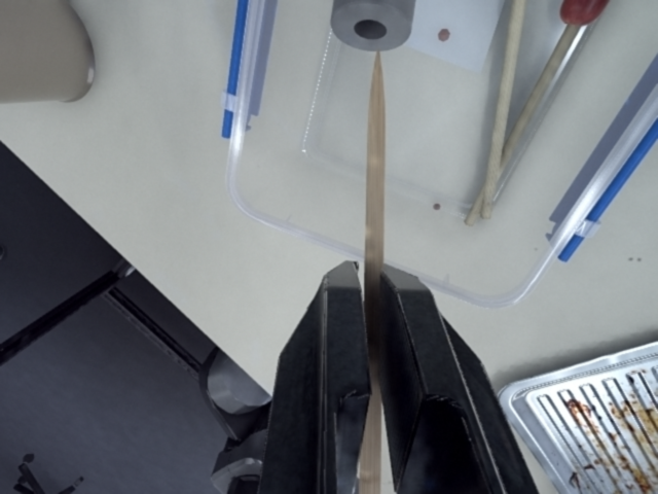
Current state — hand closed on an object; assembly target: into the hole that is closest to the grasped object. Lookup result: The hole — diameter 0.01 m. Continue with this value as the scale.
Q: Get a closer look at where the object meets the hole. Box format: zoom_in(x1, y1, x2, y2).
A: zoom_in(290, 0, 450, 160)
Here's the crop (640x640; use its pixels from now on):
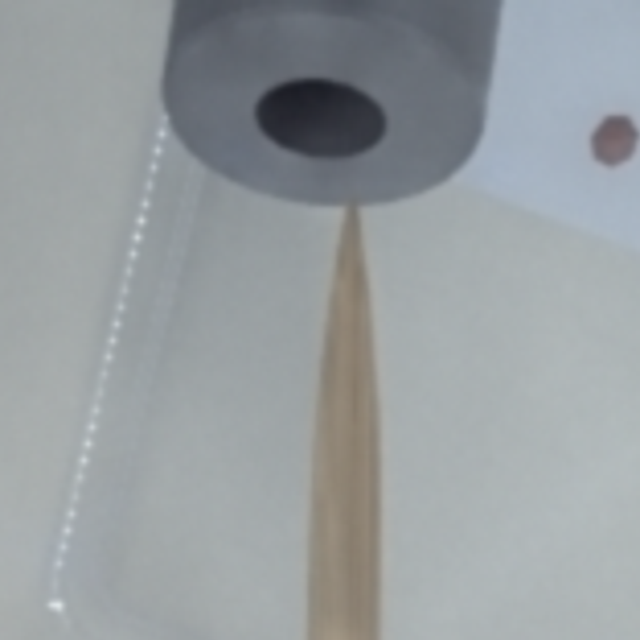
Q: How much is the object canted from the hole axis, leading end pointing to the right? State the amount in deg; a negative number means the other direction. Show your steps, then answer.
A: Leading end at (351, 193)
30 mm back along its center line: (344, 576)
If it were straight, that would be at (292, 600)
The difference has a component of 46.0 px to the right
At about 14.01 px/mm, that's 46.0 / 14.01 = 3.3 mm
Its rear end leans asin(3.3 / 30) = 6° that way, so its leading end points to the left
Answer: -6
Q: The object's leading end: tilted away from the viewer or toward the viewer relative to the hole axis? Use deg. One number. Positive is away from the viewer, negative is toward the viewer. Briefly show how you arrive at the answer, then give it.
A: If it were straight, the object would be seen about 62° from end-on
It's seen about 51° from end-on
Its rear end leans 62 - 51 = 11° toward the viewer, so its leading end points away from the viewer
Answer: 11
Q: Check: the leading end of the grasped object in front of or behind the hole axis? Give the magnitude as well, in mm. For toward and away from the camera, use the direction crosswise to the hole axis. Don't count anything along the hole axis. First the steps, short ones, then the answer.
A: Leading end at (351, 193), hole at (320, 120)
Gap along the axis ≈ 7.1 mm
Pushed straight in, it lands at (366, 97)
Its miss has a component of 28.7 px toward the viewer
Scale that way ≈ 8.07 px/mm
Offset = 28.7 / 8.07 = 3.6 mm
Answer: 3.6 mm in front
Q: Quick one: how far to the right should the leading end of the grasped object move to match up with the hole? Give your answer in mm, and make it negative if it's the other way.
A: -3.1
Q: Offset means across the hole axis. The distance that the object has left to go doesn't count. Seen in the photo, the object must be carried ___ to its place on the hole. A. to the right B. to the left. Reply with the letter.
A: B
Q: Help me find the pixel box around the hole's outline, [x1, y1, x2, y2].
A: [255, 78, 387, 158]
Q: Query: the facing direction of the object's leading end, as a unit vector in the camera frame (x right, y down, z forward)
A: [0.04, -0.98, 0.19]
